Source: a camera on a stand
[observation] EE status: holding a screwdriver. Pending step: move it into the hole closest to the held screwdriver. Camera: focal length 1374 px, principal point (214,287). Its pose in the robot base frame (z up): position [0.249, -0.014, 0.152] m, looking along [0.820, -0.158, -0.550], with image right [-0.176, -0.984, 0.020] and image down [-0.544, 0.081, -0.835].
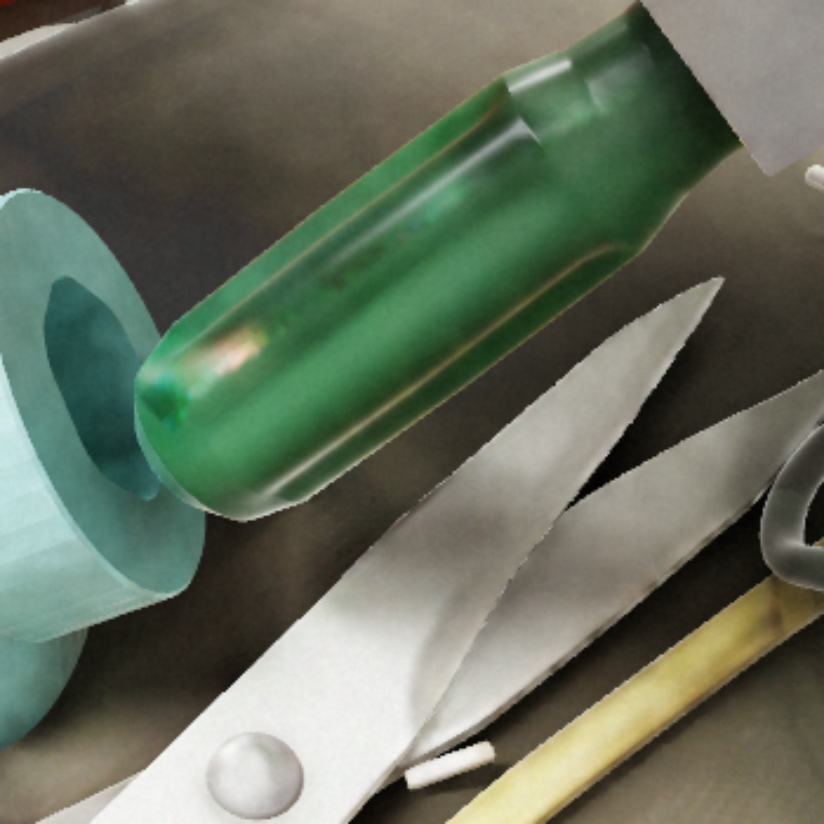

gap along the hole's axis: 5 mm
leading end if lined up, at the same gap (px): (142,372)
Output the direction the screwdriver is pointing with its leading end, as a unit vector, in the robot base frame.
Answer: [0.13, 0.69, -0.71]
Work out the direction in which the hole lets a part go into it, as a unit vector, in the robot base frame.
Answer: [0.18, 0.86, -0.48]
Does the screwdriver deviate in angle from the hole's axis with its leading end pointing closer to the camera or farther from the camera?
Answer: farther
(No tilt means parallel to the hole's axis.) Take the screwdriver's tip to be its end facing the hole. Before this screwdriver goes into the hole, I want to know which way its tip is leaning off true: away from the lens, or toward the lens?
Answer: Away from the lens
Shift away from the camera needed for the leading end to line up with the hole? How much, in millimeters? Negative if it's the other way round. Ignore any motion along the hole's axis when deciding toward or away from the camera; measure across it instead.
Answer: 2
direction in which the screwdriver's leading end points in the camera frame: [-0.72, 0.58, 0.39]
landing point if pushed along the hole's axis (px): (135,474)
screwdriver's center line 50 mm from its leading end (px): (478,233)
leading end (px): (171,461)
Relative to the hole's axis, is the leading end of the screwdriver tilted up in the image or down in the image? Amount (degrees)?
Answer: down, 14 degrees
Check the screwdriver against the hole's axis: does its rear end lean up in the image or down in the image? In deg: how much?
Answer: up, 14 degrees
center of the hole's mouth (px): (107,386)
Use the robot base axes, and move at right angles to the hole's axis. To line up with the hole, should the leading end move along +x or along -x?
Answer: +x
